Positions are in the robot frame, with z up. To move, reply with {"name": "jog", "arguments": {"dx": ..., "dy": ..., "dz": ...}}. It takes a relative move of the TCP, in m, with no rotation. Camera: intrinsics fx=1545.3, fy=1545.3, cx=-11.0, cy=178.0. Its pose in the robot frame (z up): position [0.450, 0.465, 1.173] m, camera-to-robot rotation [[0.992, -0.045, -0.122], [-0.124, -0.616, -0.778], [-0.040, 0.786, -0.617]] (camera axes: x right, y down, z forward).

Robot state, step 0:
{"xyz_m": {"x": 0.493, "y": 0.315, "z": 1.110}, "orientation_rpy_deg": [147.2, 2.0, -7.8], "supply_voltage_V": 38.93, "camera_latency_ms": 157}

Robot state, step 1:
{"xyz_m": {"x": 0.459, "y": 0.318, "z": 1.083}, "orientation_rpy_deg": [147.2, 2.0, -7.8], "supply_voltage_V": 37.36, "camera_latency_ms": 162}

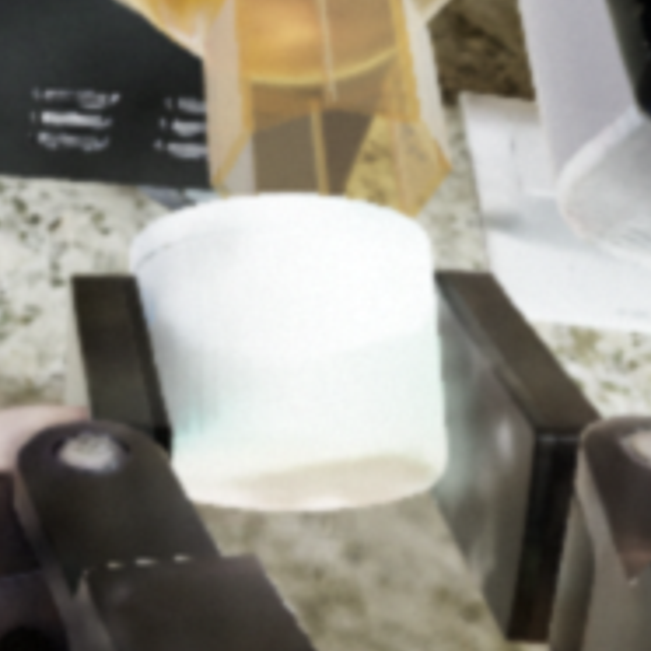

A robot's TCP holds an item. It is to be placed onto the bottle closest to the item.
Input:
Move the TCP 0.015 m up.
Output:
{"name": "jog", "arguments": {"dx": 0.000, "dy": 0.000, "dz": 0.015}}
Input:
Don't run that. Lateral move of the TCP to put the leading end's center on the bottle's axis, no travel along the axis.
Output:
{"name": "jog", "arguments": {"dx": 0.007, "dy": -0.003, "dz": 0.000}}
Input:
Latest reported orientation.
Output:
[147.2, 2.0, -7.8]
